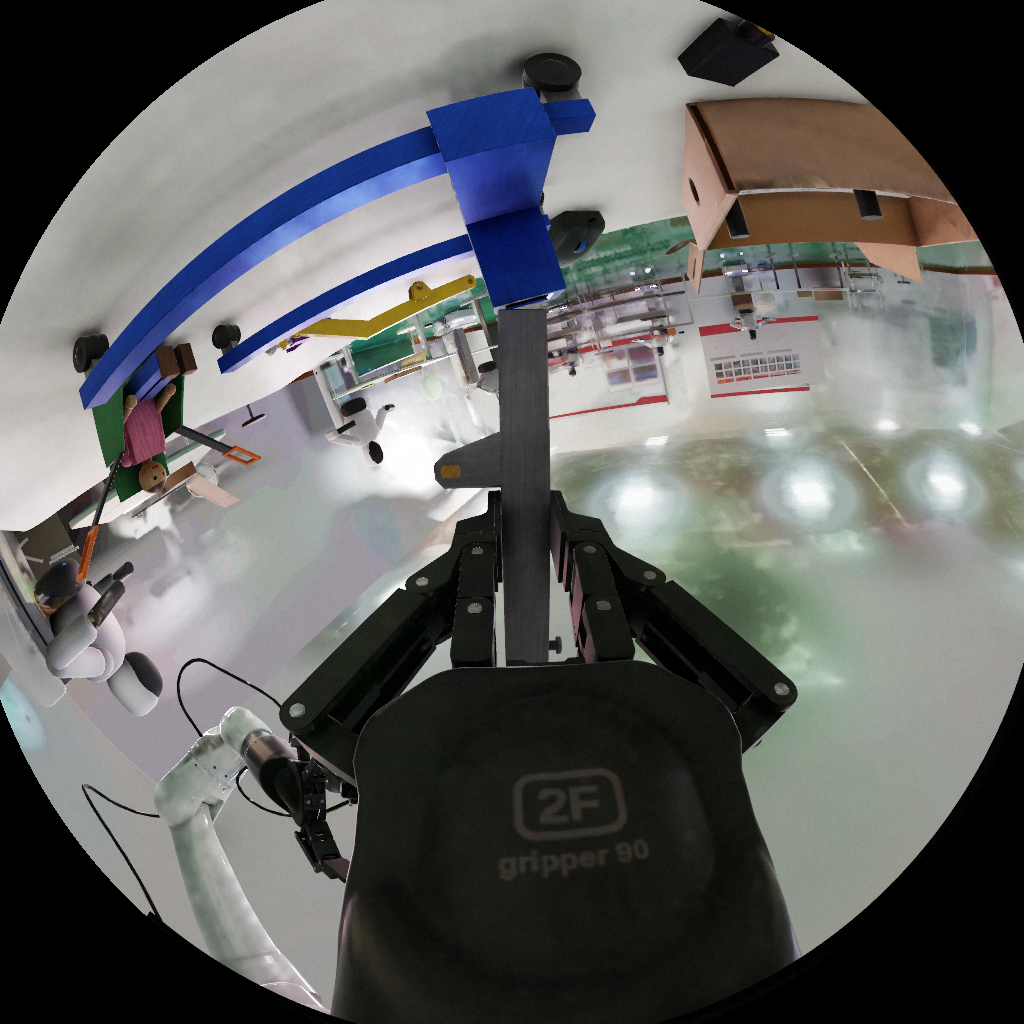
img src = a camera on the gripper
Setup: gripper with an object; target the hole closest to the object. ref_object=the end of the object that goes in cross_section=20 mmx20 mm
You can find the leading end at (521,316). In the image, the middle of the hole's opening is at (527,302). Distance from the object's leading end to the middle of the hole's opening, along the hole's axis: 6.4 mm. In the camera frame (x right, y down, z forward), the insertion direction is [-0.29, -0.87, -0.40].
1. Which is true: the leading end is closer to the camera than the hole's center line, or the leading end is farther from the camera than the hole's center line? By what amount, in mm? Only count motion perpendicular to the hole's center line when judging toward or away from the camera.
Unclear from this view: probably between 19.0 mm closer and 1.0 mm closer. I'd look again from closer, or from another side.
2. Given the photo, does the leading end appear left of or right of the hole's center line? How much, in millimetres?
4.7 mm left
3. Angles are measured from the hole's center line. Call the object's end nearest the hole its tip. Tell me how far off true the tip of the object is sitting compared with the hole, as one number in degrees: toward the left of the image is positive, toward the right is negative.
-14.3°
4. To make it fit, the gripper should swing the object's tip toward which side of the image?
Left
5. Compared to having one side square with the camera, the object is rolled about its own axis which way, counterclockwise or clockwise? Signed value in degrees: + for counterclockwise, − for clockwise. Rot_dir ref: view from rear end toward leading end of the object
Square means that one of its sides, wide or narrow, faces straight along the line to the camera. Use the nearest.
-2.7
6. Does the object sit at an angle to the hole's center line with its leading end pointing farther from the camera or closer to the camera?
farther
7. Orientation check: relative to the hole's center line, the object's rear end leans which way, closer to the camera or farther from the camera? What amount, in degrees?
15.9° closer
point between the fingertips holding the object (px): (524,509)
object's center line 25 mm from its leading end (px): (522,370)
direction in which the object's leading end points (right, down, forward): [-0.02, -0.98, -0.18]
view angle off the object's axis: 70.4°
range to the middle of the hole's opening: 18.0 cm
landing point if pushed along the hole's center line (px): (516,302)
